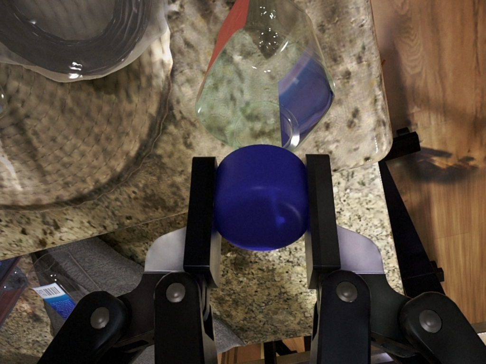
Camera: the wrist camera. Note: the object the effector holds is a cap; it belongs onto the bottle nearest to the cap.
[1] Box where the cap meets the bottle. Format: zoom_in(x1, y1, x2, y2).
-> zoom_in(150, 30, 390, 270)
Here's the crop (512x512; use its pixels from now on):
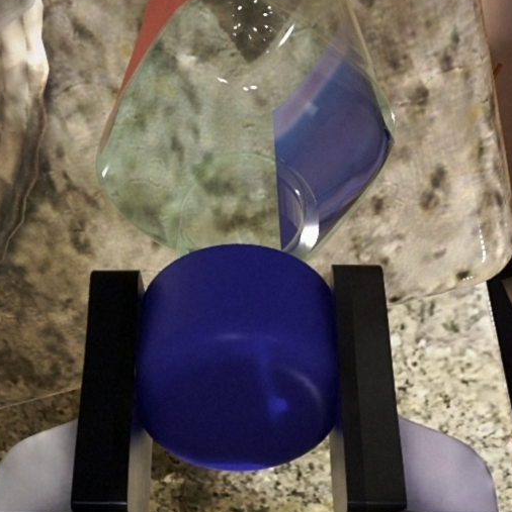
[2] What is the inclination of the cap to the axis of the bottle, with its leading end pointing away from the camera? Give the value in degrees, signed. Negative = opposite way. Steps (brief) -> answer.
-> If it were straight, the cap would be seen about 37° from end-on
It's seen about 43° from end-on
Its tail end leans 43 - 37 = 6° further from the camera, so its leading end points nearer to the camera
Final answer: -6
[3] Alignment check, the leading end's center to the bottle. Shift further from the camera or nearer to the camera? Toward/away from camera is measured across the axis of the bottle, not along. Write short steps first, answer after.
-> Leading end at (238, 321), bottle at (240, 260)
Gap along the axis ≈ 29.4 mm
Pushed straight on, it lands at (239, 227)
Its miss has a component of 32.8 px nearer to the camera
Scale that way ≈ 4.52 px/mm
Offset = 32.8 / 4.52 = 7.3 mm
Final answer: Further
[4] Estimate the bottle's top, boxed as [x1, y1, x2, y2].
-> [175, 201, 307, 314]
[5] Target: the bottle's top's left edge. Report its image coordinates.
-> (174, 259)
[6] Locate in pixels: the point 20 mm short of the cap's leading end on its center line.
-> (236, 417)
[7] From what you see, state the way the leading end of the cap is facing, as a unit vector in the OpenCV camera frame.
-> [0.04, -0.68, 0.73]
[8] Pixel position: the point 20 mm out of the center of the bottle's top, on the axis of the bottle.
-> (239, 322)
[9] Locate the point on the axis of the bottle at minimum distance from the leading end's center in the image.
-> (239, 356)
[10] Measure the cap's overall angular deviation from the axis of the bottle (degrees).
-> 6°
